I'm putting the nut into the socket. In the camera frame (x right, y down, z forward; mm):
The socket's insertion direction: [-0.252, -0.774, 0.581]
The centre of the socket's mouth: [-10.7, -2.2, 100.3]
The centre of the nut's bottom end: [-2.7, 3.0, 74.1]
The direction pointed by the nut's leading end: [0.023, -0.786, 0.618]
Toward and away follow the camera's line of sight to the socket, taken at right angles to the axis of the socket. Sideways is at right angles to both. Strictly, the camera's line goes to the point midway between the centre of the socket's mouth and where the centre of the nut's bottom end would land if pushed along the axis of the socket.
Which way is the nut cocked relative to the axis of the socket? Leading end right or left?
right

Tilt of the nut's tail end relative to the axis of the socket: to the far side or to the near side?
near side

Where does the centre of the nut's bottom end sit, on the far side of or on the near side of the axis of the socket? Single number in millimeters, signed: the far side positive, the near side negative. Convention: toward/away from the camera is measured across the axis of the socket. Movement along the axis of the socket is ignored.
-17

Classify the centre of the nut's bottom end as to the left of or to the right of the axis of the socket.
right
